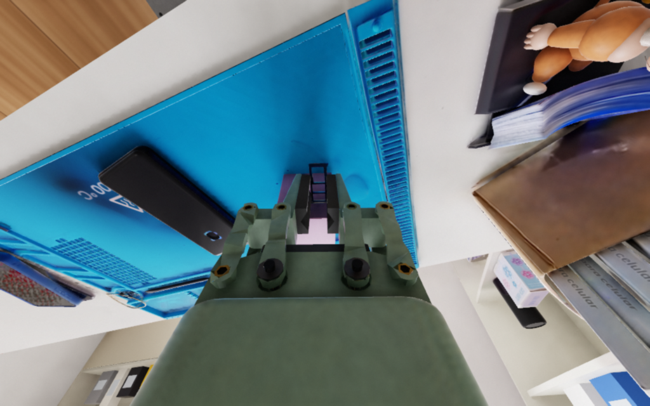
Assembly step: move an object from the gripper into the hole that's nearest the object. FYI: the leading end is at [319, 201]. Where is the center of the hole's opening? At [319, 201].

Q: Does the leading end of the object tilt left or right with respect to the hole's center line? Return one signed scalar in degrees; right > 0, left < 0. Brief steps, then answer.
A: Leading end at [319, 201]
30 mm back along its center line: [317, 172]
If it were straight, that would be at [317, 173]
The difference has a component of 0.2 px left
At about 1.24 px/mm, that's 0.2 / 1.24 = 0.2 mm
Its tail end leans asin(0.2 / 30) = 0° that way
=> 0
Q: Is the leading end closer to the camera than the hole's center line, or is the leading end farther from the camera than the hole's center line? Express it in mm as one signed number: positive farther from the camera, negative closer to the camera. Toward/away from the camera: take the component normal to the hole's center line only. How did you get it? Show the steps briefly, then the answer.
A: Leading end at [319, 201], hole at [319, 201]
Gap along the axis ≈ 1.8 mm
Pushed straight in, it lands at [319, 203]
Its miss has a component of 1.7 px closer to the camera
Scale that way ≈ 0.73 px/mm
Offset = 1.7 / 0.73 = 2.3 mm
=> -2.3
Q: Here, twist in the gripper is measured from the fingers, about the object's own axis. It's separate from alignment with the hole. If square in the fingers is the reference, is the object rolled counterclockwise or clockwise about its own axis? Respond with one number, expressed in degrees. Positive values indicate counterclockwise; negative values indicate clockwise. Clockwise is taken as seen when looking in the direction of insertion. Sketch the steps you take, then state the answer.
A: Across its leading end, its midline runs from [311, 201] to [327, 201]
Square in the fingers, that would run from [311, 202] to [327, 201]
So it's rolled about 1° clockwise
=> -1
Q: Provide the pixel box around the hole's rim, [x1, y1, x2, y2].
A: [310, 199, 329, 203]
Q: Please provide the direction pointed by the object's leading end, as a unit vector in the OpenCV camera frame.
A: [0.04, 0.80, 0.59]
